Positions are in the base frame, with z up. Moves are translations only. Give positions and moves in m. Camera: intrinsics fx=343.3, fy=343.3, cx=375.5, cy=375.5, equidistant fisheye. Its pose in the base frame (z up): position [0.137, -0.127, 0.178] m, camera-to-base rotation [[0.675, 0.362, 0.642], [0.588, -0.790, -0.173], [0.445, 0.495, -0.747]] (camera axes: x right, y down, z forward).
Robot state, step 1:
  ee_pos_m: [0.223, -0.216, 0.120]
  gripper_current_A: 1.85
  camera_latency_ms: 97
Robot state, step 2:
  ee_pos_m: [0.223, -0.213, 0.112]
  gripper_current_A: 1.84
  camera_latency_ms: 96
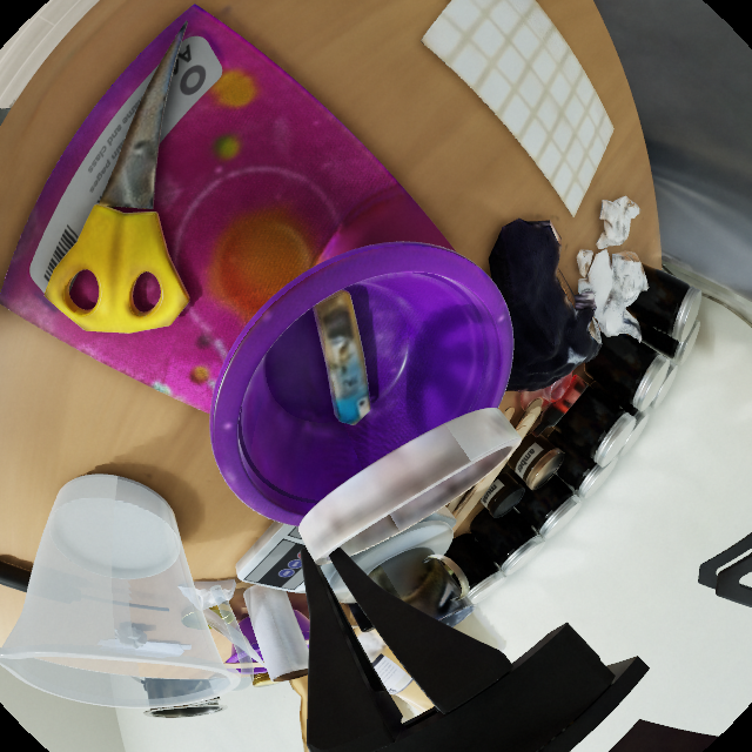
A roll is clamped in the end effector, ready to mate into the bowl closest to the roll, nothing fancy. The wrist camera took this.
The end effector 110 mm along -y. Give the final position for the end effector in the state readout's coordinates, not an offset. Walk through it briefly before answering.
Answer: Now at [0.223, -0.213, 0.112]
Move by [0.000, -0.110, 0.000]
x: 0.223 + 0.000 = 0.223
y: -0.213 - 0.110 = -0.323
z: 0.112 + 0.000 = 0.112
Answer: [0.223, -0.323, 0.112]
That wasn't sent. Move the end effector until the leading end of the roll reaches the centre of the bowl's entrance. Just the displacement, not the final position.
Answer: [0.002, 0.010, -0.030]
